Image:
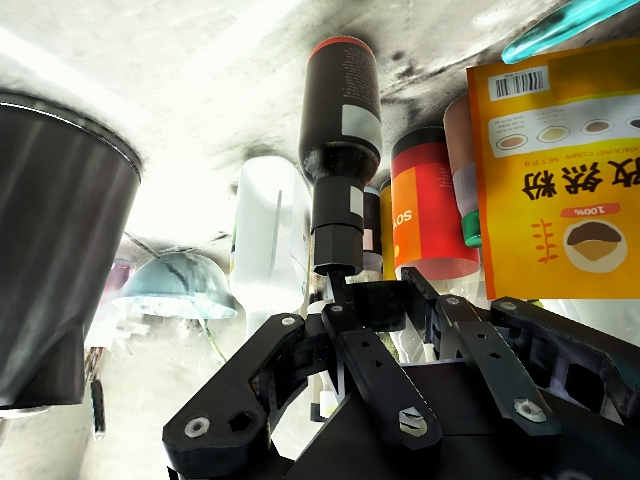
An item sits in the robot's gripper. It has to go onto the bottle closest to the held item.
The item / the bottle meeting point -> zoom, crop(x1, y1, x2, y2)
crop(260, 170, 450, 360)
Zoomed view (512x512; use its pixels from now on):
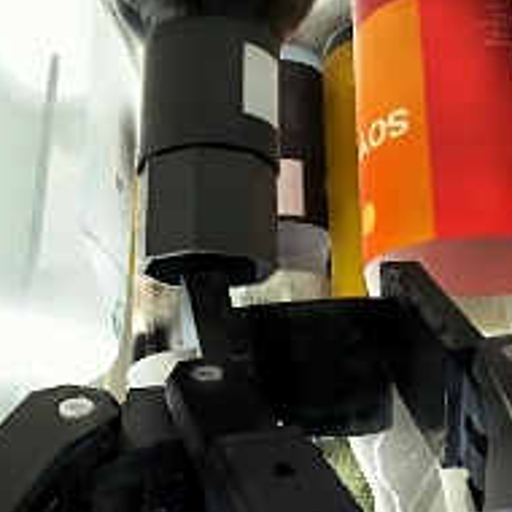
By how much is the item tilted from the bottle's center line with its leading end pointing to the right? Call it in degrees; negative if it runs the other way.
-5
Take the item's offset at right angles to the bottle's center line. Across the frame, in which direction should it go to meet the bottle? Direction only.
left
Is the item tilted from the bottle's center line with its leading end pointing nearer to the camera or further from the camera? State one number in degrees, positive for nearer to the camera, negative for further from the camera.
+12
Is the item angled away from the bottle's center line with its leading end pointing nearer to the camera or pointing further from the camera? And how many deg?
12 deg nearer
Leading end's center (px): [296, 304]
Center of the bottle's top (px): [205, 271]
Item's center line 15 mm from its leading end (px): [304, 382]
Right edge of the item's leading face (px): [384, 297]
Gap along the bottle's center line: 6 mm
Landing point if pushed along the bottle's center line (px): [295, 273]
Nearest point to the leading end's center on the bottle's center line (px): [205, 302]
